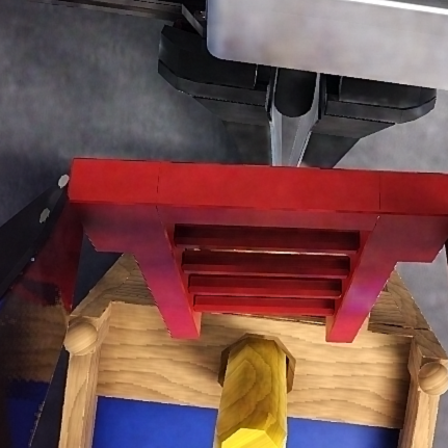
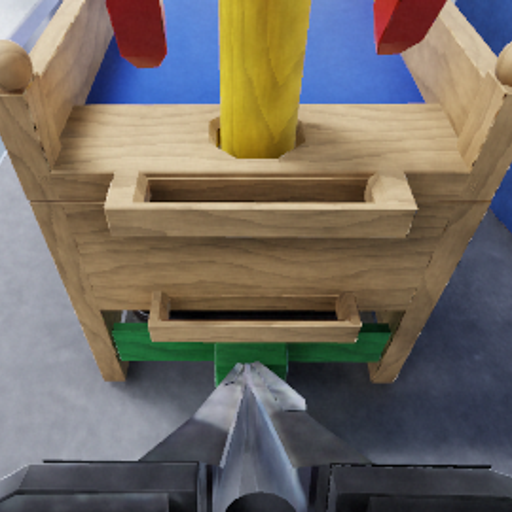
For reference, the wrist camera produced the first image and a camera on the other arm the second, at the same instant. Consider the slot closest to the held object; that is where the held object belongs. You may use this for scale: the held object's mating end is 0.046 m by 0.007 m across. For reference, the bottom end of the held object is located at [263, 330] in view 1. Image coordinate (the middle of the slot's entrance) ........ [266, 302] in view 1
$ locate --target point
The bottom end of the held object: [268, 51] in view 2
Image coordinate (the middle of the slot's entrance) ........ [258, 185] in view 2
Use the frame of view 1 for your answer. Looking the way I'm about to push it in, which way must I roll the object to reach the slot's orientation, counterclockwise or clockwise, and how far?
Clockwise, 5°.
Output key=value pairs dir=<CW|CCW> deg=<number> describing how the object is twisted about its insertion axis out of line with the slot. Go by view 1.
dir=CCW deg=5
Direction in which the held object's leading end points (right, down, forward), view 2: [-0.01, 0.17, 0.99]
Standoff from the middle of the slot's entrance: 26 mm
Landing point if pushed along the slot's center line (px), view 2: [260, 185]
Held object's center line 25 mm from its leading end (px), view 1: [264, 308]
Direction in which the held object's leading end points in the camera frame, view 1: [-0.08, 0.42, 0.91]
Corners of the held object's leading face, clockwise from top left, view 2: [132, 45], [398, 31], [402, 57], [133, 72]
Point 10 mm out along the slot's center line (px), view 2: [261, 142]
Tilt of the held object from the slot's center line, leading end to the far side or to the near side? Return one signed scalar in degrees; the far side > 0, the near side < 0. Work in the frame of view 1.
+30
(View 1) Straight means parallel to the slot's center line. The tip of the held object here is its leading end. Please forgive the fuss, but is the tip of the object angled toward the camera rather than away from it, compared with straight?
No
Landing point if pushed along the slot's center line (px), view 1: [265, 302]
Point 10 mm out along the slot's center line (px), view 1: [265, 312]
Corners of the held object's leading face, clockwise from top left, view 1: [179, 319], [346, 324], [346, 342], [177, 337]
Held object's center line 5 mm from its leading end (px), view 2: [271, 28]
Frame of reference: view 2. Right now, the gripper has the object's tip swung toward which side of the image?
Left
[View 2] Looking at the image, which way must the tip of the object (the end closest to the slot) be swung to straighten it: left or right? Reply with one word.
right
